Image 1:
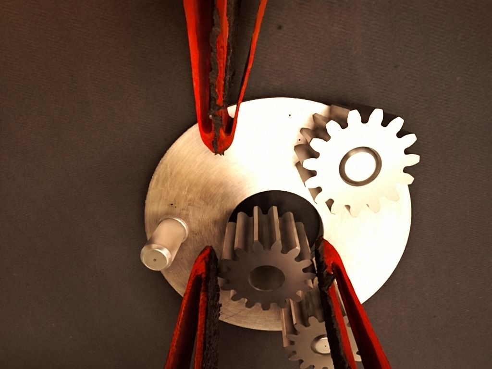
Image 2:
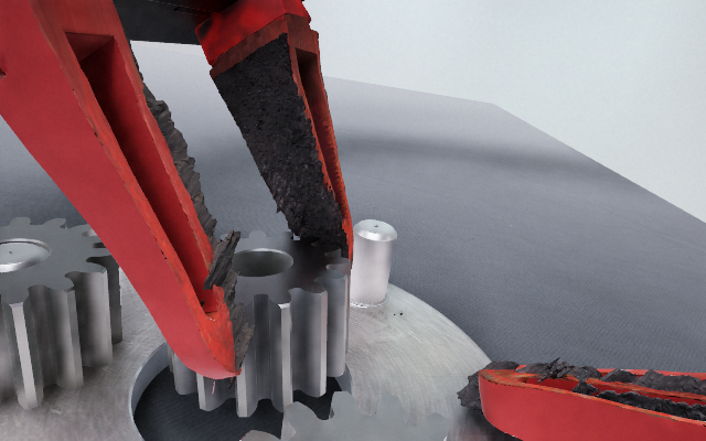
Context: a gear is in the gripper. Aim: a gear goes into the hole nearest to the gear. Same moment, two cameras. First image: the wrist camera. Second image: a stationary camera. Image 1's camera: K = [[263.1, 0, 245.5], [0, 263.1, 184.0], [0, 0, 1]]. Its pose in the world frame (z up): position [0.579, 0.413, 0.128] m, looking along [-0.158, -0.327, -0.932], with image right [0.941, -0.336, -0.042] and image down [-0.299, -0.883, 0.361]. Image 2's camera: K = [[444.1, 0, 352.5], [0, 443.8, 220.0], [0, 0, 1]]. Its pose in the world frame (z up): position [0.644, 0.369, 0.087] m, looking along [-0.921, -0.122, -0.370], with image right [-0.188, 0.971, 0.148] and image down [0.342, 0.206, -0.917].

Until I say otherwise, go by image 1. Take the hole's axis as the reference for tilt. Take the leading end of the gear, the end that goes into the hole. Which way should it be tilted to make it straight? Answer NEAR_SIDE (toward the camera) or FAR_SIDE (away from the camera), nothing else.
FAR_SIDE
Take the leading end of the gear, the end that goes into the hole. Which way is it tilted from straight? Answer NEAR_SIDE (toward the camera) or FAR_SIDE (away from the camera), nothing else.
NEAR_SIDE
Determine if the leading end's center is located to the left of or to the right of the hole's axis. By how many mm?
5.2 mm left
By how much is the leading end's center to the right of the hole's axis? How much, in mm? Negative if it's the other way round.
-5.2
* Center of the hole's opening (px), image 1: (274, 235)
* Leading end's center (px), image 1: (264, 239)
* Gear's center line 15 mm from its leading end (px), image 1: (265, 261)
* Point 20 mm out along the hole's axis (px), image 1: (276, 258)
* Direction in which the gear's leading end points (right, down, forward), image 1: [0.03, -0.48, 0.88]
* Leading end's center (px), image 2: (262, 355)
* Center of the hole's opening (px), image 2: (248, 379)
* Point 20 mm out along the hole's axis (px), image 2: (253, 310)
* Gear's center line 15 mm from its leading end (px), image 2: (260, 301)
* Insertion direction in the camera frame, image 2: [-0.15, 0.92, 0.37]
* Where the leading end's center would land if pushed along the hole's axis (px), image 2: (261, 367)
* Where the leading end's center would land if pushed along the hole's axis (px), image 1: (264, 235)
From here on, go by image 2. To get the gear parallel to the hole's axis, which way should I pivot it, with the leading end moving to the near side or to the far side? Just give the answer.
Far side
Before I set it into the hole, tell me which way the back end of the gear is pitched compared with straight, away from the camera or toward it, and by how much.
Away from the camera by 4°
